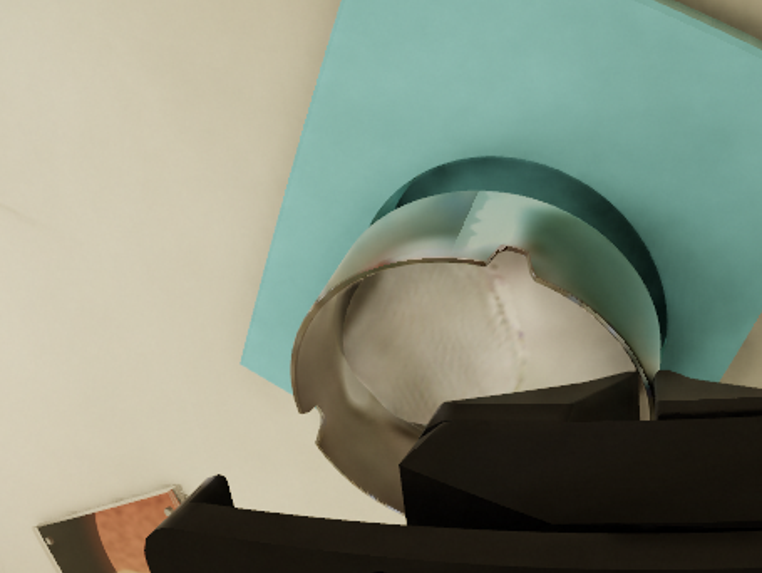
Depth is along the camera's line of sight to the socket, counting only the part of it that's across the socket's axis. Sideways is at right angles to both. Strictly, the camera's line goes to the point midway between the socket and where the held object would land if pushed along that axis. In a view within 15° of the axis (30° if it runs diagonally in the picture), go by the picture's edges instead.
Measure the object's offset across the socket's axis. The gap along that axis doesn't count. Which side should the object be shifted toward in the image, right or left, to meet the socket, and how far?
Left, 0.7 mm
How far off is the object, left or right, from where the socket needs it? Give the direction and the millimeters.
0.7 mm right
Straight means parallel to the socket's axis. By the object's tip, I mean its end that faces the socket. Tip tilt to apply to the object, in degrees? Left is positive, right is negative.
-9.9°
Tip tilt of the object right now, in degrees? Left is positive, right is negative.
+9.9°
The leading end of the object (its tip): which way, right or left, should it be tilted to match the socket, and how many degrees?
Right, 9.9°
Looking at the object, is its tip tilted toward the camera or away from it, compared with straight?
toward
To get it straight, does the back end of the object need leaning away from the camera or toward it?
Toward the camera
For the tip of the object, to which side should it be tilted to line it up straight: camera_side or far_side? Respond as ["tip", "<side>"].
["tip", "far_side"]
